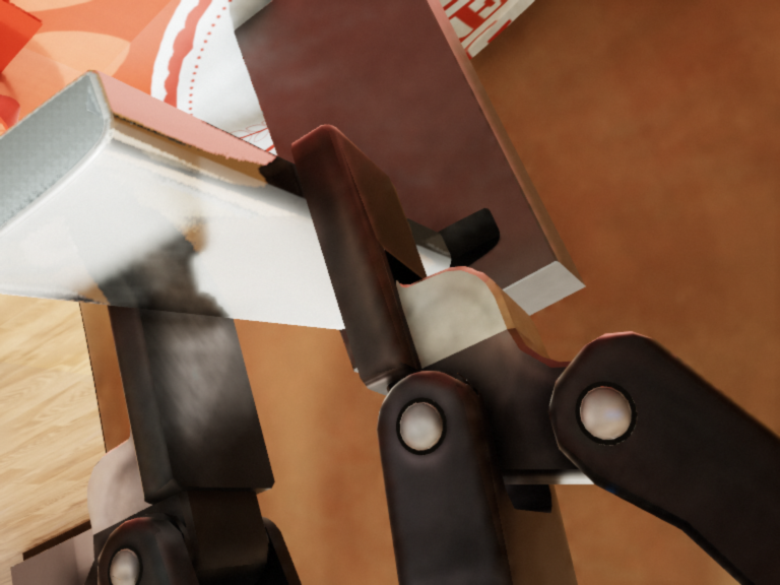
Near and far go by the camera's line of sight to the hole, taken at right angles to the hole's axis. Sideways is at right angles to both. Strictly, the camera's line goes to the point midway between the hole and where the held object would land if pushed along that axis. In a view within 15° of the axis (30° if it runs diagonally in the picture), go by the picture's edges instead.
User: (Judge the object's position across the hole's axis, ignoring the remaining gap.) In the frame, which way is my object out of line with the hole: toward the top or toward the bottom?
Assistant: bottom

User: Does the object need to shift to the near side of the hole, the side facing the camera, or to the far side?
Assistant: near

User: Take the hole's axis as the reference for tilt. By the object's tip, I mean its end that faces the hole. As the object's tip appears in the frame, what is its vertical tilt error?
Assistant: Tip tilted up

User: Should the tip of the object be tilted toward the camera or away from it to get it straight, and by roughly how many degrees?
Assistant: Toward the camera, 6°

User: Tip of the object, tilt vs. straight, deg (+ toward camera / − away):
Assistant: -6°
